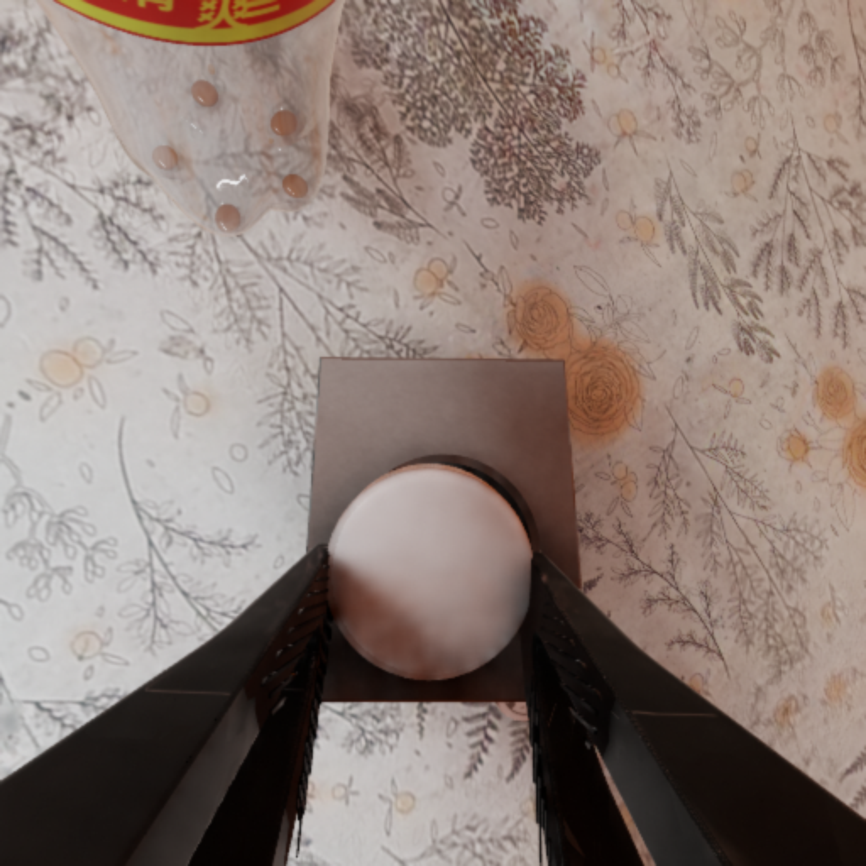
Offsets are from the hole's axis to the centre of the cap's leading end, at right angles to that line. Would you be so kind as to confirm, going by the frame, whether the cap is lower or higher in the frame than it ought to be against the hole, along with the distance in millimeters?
Lower, 2.3 mm

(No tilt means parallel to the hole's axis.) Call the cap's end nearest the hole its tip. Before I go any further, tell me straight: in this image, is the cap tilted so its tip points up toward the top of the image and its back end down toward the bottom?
Yes

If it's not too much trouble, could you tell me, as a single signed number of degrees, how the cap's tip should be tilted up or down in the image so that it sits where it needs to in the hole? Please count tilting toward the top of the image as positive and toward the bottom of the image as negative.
-12.9°

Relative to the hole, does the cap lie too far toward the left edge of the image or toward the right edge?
It lies too far toward the left edge.

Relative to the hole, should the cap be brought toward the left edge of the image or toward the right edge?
It should be brought toward the right edge.

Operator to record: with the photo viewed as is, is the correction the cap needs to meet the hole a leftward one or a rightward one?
Rightward
